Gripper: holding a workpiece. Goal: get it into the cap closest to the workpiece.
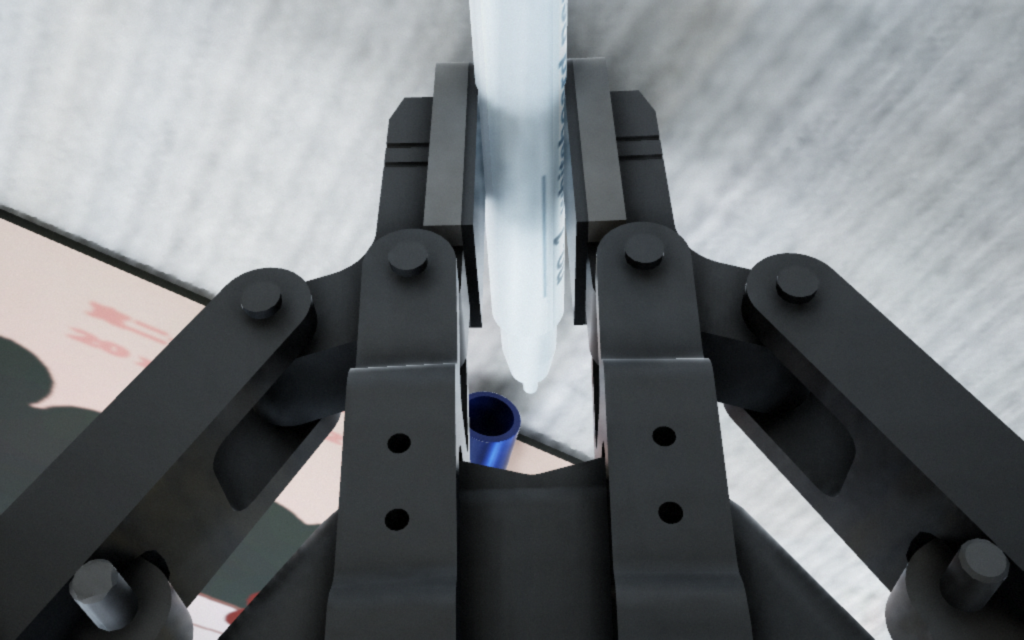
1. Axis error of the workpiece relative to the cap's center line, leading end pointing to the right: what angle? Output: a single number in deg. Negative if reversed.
+11

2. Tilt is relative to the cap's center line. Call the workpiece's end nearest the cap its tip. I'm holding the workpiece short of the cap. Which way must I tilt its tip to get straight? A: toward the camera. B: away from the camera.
A

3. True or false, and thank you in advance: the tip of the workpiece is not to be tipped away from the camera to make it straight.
True

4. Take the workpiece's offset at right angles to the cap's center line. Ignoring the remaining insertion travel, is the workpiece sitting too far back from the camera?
No.

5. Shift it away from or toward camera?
Away
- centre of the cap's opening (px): (488, 415)
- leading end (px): (530, 387)
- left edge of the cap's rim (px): (463, 408)
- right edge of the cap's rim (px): (513, 423)
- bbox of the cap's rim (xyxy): [462, 396, 513, 436]
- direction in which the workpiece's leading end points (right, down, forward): [0.03, 0.62, 0.79]
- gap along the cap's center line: 0.015 m
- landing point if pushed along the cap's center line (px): (516, 431)
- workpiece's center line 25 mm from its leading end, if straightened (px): (557, 302)
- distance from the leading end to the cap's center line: 0.007 m
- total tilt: 15 degrees
